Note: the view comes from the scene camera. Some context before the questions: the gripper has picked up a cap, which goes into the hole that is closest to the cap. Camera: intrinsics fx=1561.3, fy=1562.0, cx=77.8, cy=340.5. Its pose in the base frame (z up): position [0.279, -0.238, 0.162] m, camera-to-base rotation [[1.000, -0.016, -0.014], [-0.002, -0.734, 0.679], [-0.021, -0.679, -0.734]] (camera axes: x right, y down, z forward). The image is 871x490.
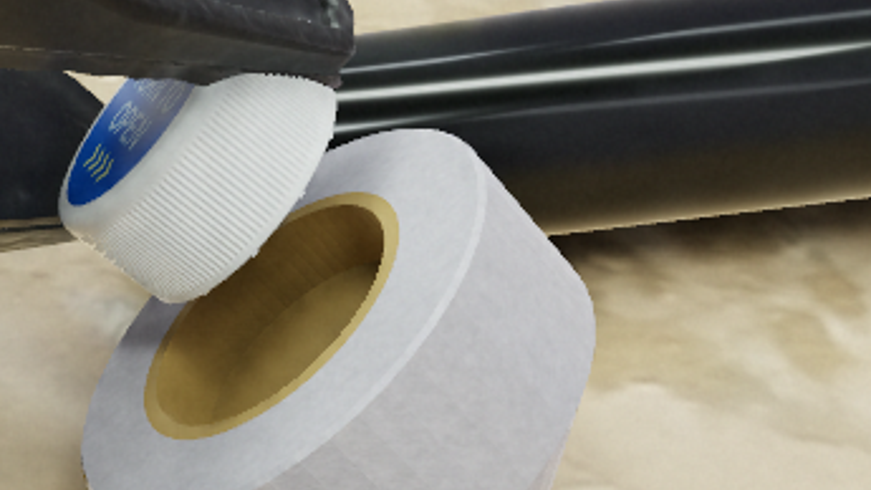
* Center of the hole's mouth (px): [265, 312]
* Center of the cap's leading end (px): [243, 192]
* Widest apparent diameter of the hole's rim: 290 px
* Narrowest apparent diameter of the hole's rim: 128 px
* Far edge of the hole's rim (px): [227, 268]
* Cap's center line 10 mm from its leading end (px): [175, 140]
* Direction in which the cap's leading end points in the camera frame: [0.78, 0.54, 0.32]
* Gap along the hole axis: 8.2 mm
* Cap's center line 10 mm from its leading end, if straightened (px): [185, 130]
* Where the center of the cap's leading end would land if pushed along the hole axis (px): [288, 241]
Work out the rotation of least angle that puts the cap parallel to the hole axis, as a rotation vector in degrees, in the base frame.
[0, 8, -3]
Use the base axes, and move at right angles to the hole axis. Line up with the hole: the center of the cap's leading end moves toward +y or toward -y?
-y
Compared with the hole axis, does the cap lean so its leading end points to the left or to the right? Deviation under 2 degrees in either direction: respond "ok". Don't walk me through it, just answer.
Right
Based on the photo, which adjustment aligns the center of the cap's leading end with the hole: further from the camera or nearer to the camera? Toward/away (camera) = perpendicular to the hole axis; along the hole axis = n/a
Nearer
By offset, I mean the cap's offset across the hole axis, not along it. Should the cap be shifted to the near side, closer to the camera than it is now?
Yes
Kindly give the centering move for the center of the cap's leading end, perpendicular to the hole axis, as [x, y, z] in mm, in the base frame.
[-3.6, -11.2, 0.1]
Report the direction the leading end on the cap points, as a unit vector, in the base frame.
[0.76, -0.18, -0.62]
